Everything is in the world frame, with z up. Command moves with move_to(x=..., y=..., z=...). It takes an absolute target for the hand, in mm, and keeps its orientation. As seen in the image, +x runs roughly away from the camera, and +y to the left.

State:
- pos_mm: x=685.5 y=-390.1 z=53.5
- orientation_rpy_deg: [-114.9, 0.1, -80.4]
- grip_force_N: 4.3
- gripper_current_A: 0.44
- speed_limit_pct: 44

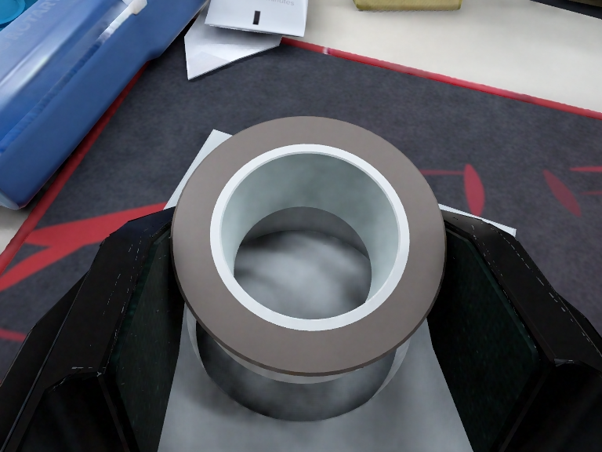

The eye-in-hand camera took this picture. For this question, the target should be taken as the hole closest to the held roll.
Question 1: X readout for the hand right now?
685.5 mm
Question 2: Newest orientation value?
[-114.9, 0.1, -80.4]
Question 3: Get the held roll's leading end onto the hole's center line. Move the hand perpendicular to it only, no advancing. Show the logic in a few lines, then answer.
Now at x=685.5 y=-390.1 z=53.5
Move by x=-4.0 y=-0.6 z=0.0
x: 685.5 - 4.0 = 681.5
y: -390.1 - 0.6 = -390.7
z: 53.5 + 0.0 = 53.5
So: move_to(x=681.5, y=-390.7, z=53.5)
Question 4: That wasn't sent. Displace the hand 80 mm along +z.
move_to(x=685.5, y=-390.1, z=133.5)
